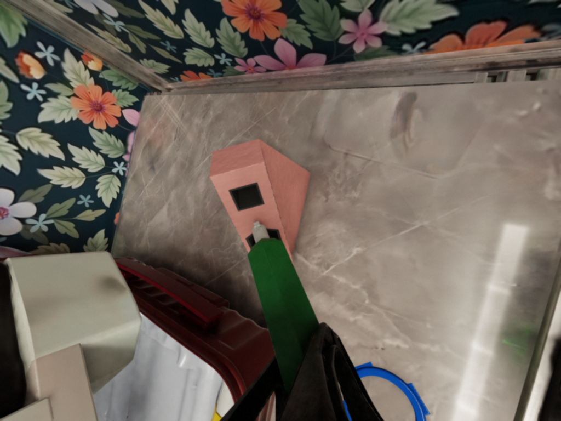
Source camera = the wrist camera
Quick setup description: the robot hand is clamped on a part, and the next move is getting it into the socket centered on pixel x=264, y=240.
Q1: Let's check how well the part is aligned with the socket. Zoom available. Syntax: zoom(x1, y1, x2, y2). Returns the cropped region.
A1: zoom(150, 100, 430, 380)
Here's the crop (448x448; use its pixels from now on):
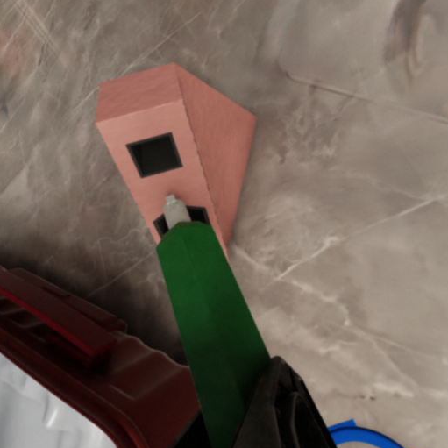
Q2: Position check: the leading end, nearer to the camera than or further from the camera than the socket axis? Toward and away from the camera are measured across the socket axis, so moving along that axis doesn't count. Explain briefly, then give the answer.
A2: Leading end at (173, 206), socket at (182, 224)
Gap along the axis ≈ 11.7 mm
Pushed straight in, it lands at (171, 191)
Its miss has a component of 33.8 px nearer to the camera
Scale that way ≈ 1.19 px/mm
Offset = 33.8 / 1.19 = 28.4 mm
Answer: Nearer
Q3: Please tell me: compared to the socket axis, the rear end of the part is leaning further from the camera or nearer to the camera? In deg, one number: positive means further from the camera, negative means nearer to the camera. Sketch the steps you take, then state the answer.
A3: Leading end at (173, 206)
50 mm back along its center line: (203, 289)
If it were straight, that would be at (185, 290)
The difference has a component of 3.4 px further from the camera
At about 1.24 px/mm, that's 3.4 / 1.24 = 2.7 mm
Its rear end leans asin(2.7 / 50) = 3° that way, so its leading end points nearer to the camera
Answer: 3
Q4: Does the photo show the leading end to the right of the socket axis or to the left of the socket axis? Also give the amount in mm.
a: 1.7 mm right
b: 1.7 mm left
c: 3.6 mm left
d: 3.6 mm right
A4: c
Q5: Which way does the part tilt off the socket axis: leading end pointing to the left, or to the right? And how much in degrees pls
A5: Left, 9°
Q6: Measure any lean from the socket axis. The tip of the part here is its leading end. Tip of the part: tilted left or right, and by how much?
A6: Left by 9°
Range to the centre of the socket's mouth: 21.6 cm
